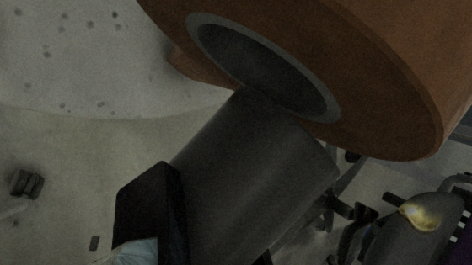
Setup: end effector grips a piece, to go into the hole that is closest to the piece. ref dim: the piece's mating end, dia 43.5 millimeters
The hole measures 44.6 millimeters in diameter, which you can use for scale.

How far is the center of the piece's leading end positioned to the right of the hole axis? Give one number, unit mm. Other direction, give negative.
17.3
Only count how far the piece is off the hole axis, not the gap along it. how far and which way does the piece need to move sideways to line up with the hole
17.3 mm left
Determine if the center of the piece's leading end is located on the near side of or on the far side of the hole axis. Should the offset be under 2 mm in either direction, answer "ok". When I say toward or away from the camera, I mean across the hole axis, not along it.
far side
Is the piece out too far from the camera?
Yes
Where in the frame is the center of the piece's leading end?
[287, 131]
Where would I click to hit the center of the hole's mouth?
[259, 74]
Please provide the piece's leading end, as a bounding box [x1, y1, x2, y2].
[240, 84, 341, 176]
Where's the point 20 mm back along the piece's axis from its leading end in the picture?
[245, 174]
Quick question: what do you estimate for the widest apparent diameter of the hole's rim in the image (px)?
153 px
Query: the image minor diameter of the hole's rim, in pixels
43 px
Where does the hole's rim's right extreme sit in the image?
[323, 114]
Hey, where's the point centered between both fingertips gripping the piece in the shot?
[196, 204]
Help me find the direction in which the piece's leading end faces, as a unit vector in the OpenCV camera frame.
[0.69, -0.72, -0.08]
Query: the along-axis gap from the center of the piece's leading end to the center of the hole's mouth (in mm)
7.7 mm
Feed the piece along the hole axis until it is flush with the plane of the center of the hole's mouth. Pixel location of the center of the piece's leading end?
[300, 111]
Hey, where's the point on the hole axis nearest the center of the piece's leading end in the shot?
[244, 96]
